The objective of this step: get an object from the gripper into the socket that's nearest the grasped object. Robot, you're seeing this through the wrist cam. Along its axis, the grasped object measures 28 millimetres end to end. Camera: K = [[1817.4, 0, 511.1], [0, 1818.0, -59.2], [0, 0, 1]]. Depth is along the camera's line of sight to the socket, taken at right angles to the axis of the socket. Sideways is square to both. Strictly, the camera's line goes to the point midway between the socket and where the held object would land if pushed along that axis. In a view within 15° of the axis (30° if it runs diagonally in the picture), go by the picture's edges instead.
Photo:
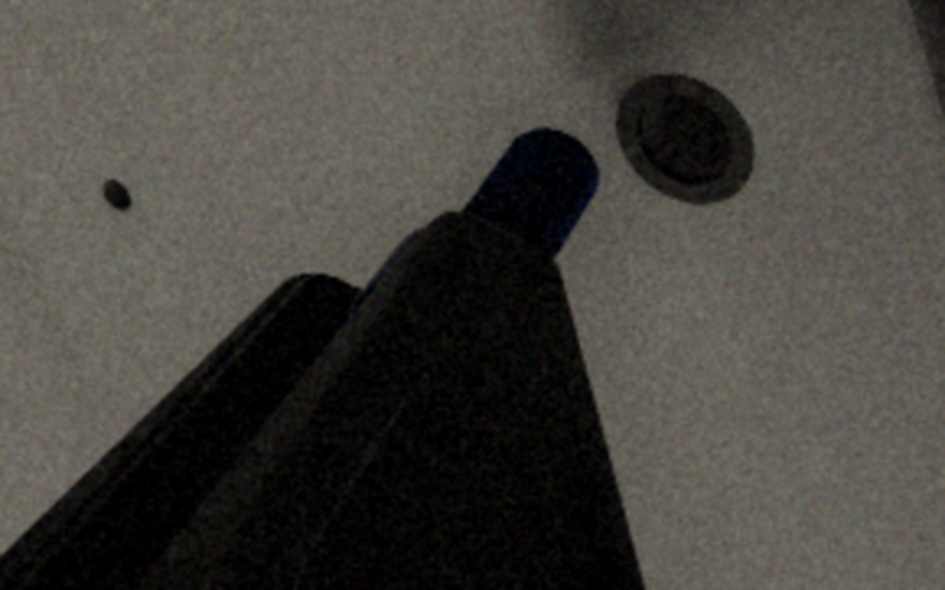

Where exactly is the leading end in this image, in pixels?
(552, 169)

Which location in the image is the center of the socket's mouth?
(683, 140)

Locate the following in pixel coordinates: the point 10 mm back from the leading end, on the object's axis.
(512, 228)

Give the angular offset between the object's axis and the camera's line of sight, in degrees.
34

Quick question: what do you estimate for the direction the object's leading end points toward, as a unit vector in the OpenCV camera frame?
[0.34, -0.36, 0.87]

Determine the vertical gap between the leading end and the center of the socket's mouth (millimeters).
9.0

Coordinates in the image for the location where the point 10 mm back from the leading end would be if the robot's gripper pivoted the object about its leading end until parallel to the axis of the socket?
(497, 233)

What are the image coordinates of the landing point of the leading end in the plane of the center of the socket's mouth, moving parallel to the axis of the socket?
(597, 117)

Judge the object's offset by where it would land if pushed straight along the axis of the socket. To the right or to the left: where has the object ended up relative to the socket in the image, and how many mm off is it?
To the left, 7.0 mm

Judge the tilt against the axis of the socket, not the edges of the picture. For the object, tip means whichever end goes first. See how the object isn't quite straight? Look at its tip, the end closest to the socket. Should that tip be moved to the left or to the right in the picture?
Right

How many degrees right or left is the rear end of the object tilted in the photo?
4° right.

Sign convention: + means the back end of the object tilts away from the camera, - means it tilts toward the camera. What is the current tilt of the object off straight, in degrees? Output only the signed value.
-8

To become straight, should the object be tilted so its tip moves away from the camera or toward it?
It should be tilted so its tip moves toward the camera.

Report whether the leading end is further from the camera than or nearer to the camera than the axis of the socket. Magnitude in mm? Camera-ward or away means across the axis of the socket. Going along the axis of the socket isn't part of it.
4.2 mm further

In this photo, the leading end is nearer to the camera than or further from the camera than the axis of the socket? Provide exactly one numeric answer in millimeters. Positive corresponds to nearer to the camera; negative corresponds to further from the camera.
-4.2
